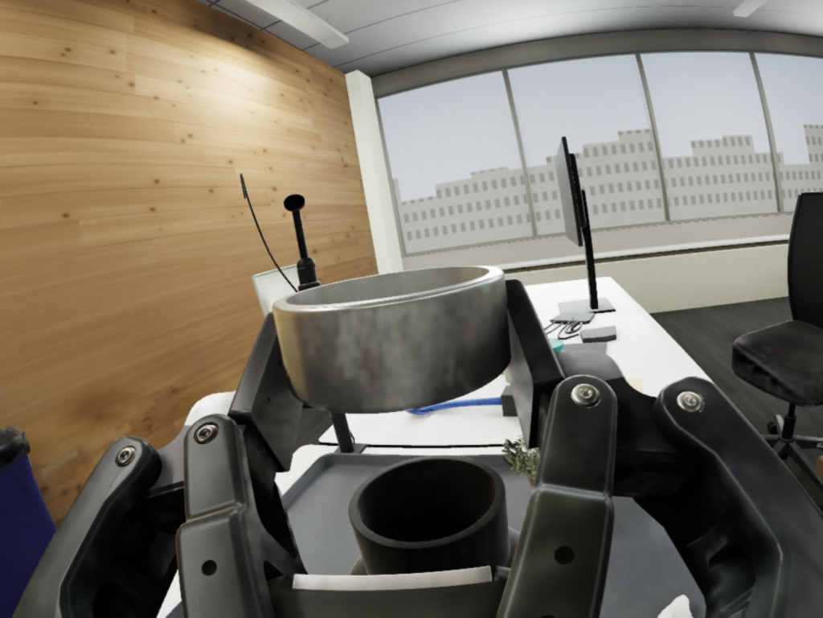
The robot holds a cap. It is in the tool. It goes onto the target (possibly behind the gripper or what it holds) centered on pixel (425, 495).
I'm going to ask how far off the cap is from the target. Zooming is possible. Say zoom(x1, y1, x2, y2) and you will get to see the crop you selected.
zoom(250, 158, 710, 618)
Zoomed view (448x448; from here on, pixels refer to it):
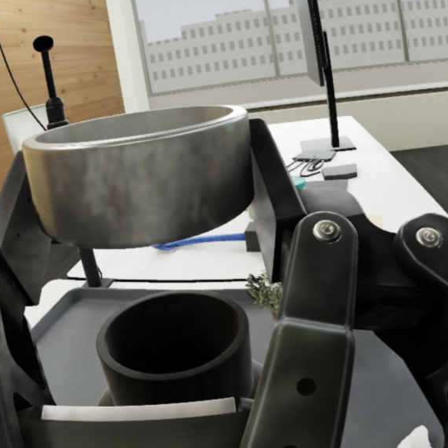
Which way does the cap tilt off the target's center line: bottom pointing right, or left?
left
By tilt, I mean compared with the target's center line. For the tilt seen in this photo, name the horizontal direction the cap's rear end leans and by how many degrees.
Right, 2°
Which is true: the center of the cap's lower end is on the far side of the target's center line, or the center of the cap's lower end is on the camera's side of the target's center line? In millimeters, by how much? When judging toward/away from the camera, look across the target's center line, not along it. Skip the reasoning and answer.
camera's side, 6.0 mm
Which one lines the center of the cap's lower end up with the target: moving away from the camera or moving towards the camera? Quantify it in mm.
away, 6.0 mm
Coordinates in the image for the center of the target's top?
(171,328)
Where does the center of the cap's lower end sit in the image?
(146,205)
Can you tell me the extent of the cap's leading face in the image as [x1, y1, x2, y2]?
[40, 174, 254, 252]
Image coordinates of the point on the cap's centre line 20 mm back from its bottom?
(134,129)
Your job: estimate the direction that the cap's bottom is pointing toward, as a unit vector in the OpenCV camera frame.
[0.14, 0.97, 0.18]
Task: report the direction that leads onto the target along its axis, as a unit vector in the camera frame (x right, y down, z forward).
[0.17, 0.97, 0.18]
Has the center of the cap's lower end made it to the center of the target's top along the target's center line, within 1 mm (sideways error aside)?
no
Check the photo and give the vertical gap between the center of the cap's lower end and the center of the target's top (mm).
44.0 mm
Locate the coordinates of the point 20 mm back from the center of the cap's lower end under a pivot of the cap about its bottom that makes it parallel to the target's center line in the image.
(132,129)
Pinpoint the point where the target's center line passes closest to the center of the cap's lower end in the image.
(146,198)
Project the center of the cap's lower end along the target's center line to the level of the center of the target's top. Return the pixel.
(172,339)
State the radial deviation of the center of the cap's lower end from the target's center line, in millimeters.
6.0 mm
